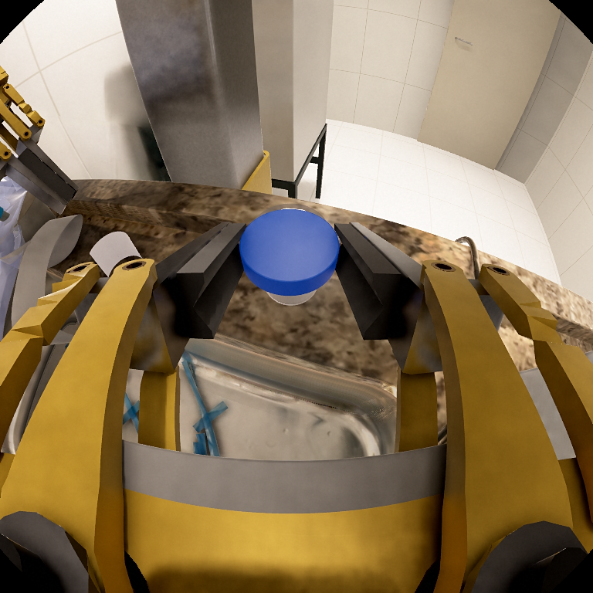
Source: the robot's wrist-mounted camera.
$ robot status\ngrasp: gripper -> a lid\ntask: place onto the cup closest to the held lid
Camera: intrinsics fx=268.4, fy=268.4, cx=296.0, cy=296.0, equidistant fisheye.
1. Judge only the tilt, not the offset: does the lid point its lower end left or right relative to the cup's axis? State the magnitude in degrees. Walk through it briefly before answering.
Lower end at (289, 255)
10 mm back along its center line: (289, 241)
If it were straight, that would be at (289, 241)
The difference has a component of 0.3 px right
At about 2.23 px/mm, that's 0.3 / 2.23 = 0.1 mm
Its top leans asin(0.1 / 10) = 1° that way, so its lower end points left
Final answer: left, 1°

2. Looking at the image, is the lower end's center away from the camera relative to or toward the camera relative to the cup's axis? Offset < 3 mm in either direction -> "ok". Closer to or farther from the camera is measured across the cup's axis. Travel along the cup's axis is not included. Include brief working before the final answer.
Lower end at (289, 255), cup at (289, 231)
Gap along the axis ≈ 9.1 mm
Pushed straight on, it lands at (289, 266)
Its miss has a component of 34.5 px toward the camera
Scale that way ≈ 1.46 px/mm
Offset = 34.5 / 1.46 = 23.6 mm
Final answer: toward

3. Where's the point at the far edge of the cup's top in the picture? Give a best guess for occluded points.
(289, 207)

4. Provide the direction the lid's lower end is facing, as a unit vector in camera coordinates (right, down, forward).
[-0.02, 0.52, 0.85]

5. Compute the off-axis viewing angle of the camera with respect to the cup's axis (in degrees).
42°

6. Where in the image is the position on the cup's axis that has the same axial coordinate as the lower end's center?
(289, 220)
